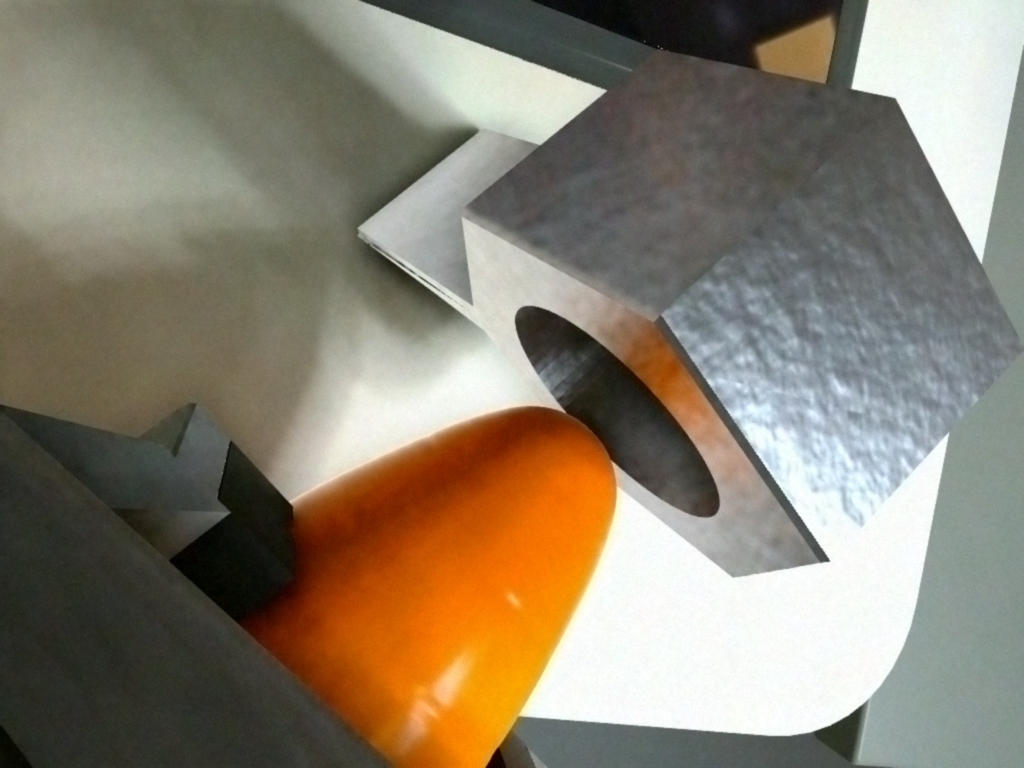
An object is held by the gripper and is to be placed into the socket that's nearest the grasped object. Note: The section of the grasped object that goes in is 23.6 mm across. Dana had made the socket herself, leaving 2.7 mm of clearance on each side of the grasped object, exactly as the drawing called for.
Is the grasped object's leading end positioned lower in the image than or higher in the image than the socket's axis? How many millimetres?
Lower, 0.3 mm
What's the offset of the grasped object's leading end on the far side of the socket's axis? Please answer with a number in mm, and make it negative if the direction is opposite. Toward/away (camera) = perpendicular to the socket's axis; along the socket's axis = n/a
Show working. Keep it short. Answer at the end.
Leading end at [591, 434], socket at [609, 414]
Gap along the axis ≈ 1.0 mm
Pushed straight in, it lands at [598, 428]
Its miss has a component of 18.5 px away from the camera
Scale that way ≈ 2.35 px/mm
Offset = 18.5 / 2.35 = 7.9 mm
Answer: 7.9
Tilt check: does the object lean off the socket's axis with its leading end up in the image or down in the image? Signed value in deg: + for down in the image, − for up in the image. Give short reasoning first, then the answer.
Leading end at [591, 434]
30 mm back along its center line: [391, 620]
If it were straight, that would be at [392, 622]
The difference has a component of 2.1 px up in the image
At about 9.44 px/mm, that's 2.1 / 9.44 = 0.2 mm
Its back end leans asin(0.2 / 30) = 0° that way
Answer: 0
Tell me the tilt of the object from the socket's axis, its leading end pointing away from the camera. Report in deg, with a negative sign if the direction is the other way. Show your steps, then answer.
Leading end at [591, 434]
30 mm back along its center line: [391, 620]
If it were straight, that would be at [392, 622]
The difference has a component of 0.7 px away from the camera
At about 1.17 px/mm, that's 0.7 / 1.17 = 0.6 mm
Its back end leans asin(0.6 / 30) = 1° that way, so its leading end points towards the camera
Answer: -1
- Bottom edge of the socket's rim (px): [708, 517]
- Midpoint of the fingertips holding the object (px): [329, 636]
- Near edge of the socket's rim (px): [643, 382]
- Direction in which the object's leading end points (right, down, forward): [0.74, -0.65, 0.18]
